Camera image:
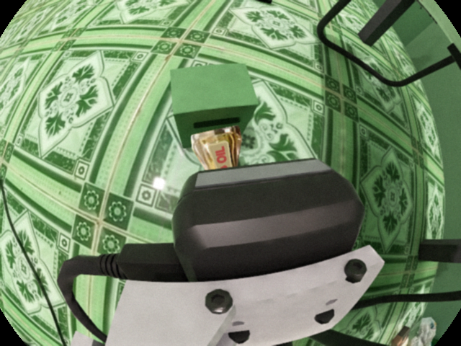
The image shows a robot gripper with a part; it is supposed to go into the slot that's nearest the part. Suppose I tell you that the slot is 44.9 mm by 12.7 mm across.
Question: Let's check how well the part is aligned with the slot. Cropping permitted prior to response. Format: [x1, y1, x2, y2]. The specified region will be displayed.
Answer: [170, 90, 270, 190]
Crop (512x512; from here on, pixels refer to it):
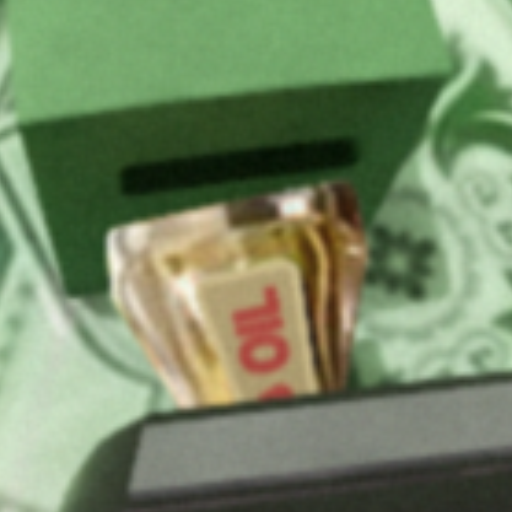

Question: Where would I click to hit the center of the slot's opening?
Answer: (244, 165)

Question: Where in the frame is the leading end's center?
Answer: (229, 209)

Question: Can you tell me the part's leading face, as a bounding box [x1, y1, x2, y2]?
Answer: [103, 174, 352, 244]

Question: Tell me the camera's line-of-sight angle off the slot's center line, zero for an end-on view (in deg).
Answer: 64.4

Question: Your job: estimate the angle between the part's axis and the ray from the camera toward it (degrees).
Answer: 71.0

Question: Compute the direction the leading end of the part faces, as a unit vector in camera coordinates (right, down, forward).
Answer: [-0.21, -0.97, 0.09]

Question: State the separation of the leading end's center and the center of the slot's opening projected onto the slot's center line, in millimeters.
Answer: 10.4

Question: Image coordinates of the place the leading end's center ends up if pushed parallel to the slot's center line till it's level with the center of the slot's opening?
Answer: (219, 155)

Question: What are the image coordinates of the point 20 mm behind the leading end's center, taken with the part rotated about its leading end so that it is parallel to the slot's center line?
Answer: (251, 319)

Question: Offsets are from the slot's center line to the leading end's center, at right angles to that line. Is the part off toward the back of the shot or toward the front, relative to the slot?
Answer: Toward the front

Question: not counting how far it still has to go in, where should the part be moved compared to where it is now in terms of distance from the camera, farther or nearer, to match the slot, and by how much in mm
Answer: farther, 5.9 mm

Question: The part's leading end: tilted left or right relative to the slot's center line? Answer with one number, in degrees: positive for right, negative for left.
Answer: -0.3

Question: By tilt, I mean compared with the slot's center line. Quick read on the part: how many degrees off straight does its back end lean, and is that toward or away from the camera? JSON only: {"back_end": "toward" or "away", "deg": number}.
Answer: {"back_end": "away", "deg": 4.2}

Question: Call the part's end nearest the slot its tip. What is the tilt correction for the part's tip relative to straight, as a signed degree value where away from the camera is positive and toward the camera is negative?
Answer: +4.2°

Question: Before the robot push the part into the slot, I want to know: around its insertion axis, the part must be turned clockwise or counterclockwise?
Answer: Clockwise

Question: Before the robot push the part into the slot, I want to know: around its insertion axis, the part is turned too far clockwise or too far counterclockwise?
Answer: Too far counterclockwise

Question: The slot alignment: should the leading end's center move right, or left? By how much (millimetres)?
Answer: 4.0 mm right
